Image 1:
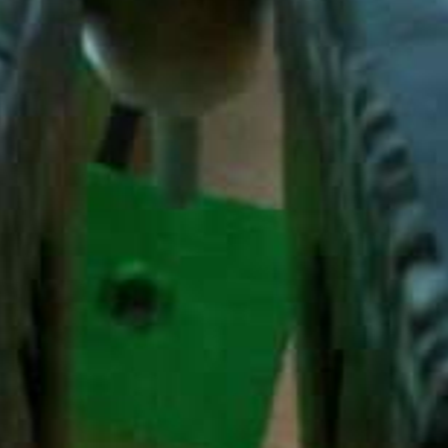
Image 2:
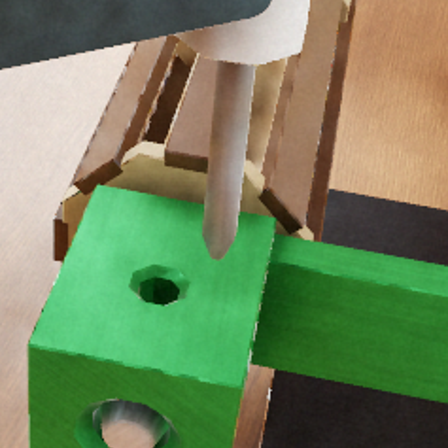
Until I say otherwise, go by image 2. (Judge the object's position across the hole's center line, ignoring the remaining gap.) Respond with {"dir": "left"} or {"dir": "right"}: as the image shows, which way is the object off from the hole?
{"dir": "right"}
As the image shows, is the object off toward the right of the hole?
Yes
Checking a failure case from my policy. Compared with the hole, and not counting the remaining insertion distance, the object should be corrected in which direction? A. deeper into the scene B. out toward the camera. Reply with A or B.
A
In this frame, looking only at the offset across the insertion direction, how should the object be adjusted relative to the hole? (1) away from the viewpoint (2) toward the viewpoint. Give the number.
1
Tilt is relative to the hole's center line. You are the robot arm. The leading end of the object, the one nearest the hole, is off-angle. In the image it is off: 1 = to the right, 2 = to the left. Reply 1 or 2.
1
